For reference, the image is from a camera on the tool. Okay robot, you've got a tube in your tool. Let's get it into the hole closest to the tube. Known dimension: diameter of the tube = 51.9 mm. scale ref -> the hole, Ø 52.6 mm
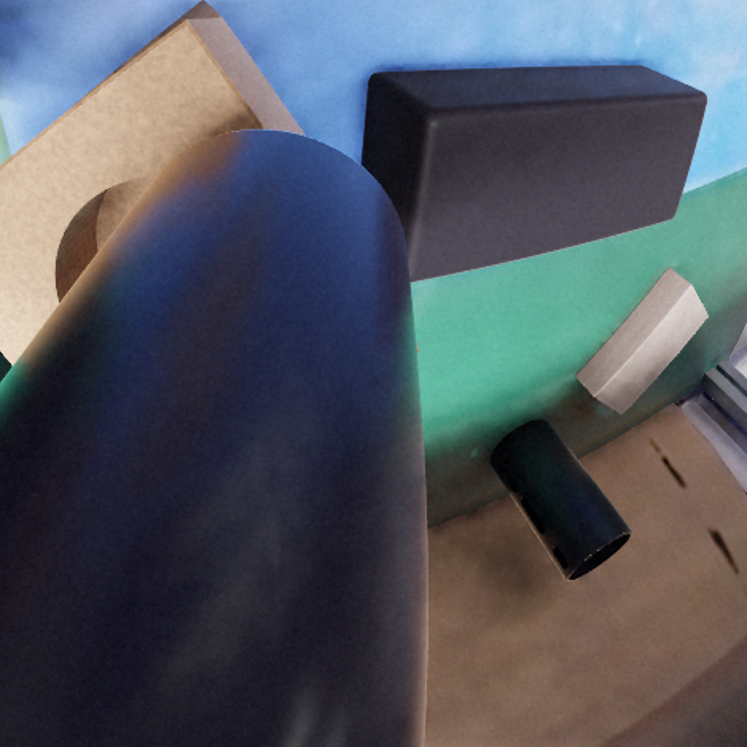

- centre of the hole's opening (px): [171, 296]
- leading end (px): [267, 257]
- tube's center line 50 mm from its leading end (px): [205, 468]
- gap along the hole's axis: 6 mm
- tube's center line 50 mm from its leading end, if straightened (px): [239, 429]
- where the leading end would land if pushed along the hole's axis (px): [269, 245]
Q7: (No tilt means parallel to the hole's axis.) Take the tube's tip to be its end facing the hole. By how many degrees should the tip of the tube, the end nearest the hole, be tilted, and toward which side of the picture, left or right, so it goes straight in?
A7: 2° to the left
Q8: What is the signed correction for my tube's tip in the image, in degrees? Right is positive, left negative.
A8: -2°
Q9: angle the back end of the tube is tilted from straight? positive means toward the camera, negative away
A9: -10°
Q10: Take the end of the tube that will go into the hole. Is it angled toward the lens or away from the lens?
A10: Toward the lens
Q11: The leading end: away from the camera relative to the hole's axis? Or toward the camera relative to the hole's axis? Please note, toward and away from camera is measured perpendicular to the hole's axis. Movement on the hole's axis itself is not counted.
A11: toward
